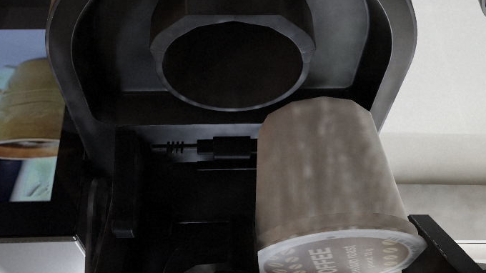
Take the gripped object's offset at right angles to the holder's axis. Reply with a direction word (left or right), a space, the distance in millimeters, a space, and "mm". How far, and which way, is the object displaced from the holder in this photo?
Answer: right 25 mm

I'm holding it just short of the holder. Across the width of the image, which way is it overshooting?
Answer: To the right.

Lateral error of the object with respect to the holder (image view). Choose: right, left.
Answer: Right

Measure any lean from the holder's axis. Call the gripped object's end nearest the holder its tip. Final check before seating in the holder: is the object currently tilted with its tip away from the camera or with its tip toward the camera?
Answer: It is tilted with its tip 2° toward the camera.

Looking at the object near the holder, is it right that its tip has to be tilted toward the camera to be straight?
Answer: No

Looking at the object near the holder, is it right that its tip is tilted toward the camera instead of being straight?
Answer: Yes

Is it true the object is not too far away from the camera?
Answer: No
